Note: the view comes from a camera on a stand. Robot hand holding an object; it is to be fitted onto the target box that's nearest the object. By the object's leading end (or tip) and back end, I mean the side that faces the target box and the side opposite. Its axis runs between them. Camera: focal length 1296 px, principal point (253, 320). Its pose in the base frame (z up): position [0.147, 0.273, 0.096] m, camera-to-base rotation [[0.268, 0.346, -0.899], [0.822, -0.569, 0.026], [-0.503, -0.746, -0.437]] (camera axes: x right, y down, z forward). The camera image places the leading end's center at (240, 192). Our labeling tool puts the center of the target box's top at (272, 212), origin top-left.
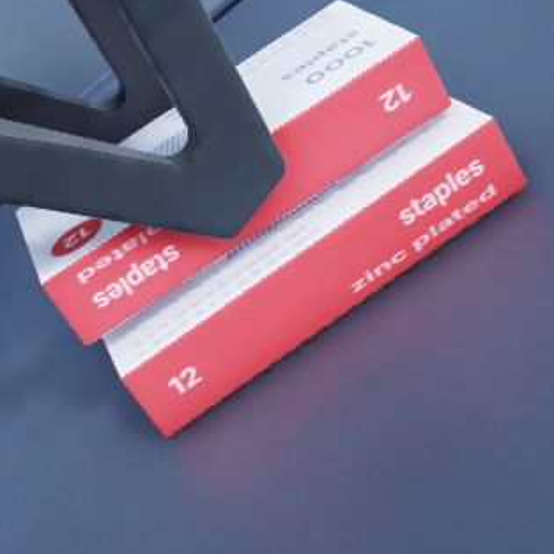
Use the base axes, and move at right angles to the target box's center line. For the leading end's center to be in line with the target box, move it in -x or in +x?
+x

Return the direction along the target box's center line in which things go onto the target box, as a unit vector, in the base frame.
[0.00, 0.00, -1.00]

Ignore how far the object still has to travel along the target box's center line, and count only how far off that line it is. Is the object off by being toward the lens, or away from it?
Away from the lens, 8.9 mm.

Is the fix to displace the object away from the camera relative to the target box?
No

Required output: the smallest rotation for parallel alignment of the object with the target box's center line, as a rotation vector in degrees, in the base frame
[1, -1, 0]

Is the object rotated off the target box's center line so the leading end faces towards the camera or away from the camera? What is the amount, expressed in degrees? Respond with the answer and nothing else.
away, 1.3°

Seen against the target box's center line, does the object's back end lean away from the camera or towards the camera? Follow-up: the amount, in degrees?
towards, 1.3°

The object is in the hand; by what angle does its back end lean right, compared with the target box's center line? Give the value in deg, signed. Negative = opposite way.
1.1

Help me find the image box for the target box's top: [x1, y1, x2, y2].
[79, 72, 496, 378]

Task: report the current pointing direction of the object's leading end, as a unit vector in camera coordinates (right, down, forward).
[0.48, 0.75, 0.46]

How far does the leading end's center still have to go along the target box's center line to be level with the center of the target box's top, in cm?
0.24 cm

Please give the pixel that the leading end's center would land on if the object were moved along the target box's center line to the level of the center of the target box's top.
(247, 203)
